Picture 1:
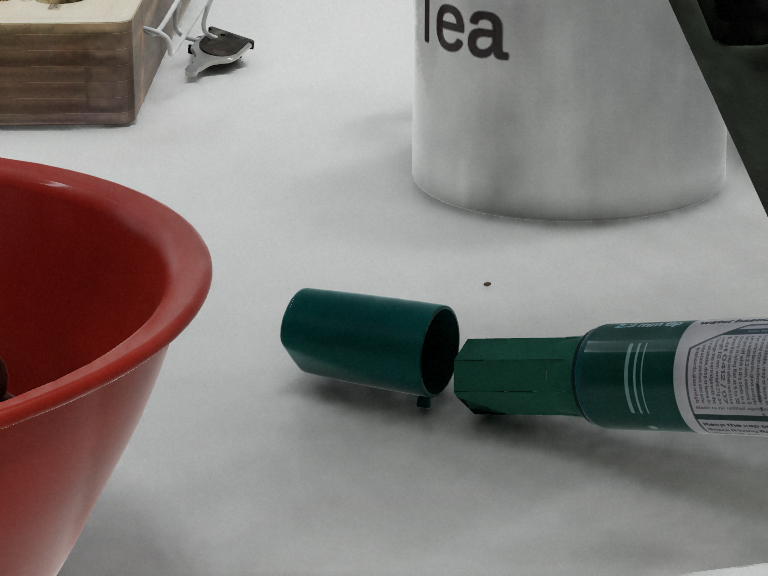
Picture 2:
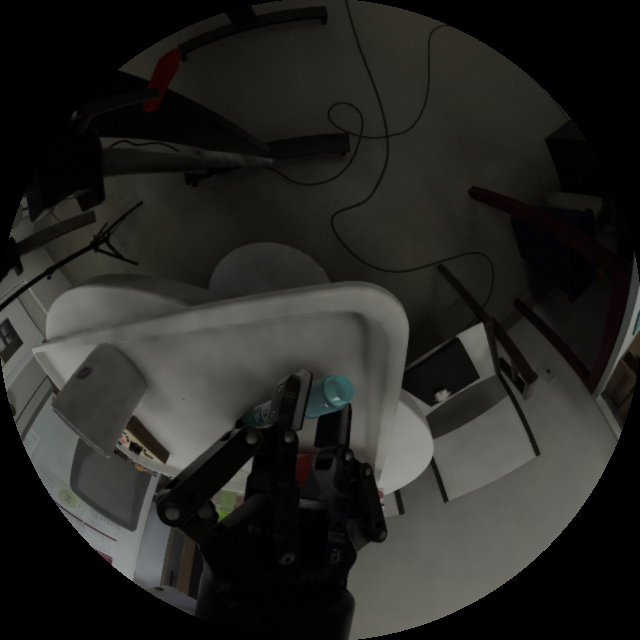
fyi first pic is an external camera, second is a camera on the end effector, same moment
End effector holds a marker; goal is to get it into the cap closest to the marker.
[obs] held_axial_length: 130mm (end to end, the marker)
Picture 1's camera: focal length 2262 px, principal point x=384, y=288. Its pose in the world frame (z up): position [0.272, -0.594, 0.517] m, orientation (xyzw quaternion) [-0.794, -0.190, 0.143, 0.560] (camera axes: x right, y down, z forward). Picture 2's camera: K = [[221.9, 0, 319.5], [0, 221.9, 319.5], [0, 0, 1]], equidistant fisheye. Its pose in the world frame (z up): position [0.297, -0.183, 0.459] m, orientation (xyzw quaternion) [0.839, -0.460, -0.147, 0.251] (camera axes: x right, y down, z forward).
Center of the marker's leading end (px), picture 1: x=476, y=376
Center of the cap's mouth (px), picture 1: x=439, y=351
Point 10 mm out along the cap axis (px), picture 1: x=485, y=359
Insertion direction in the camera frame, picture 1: [-0.89, -0.14, 0.44]
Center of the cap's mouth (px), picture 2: x=243, y=426
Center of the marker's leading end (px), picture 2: x=247, y=420
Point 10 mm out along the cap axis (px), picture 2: x=246, y=422
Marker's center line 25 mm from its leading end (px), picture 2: x=258, y=417
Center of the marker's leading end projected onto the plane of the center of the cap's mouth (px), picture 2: x=245, y=423
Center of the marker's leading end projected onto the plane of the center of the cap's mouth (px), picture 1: x=437, y=370
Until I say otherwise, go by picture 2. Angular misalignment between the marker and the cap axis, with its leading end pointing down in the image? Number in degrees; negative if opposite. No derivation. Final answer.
-13.0
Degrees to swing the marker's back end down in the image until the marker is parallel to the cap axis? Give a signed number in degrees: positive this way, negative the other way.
-13.0
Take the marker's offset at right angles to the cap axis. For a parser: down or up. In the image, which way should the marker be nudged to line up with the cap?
down
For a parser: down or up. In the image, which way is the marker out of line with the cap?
up
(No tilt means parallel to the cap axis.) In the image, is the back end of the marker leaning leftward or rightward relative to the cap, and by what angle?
Rightward, 9.1°
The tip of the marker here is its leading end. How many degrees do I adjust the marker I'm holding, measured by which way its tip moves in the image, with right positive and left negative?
9.1°
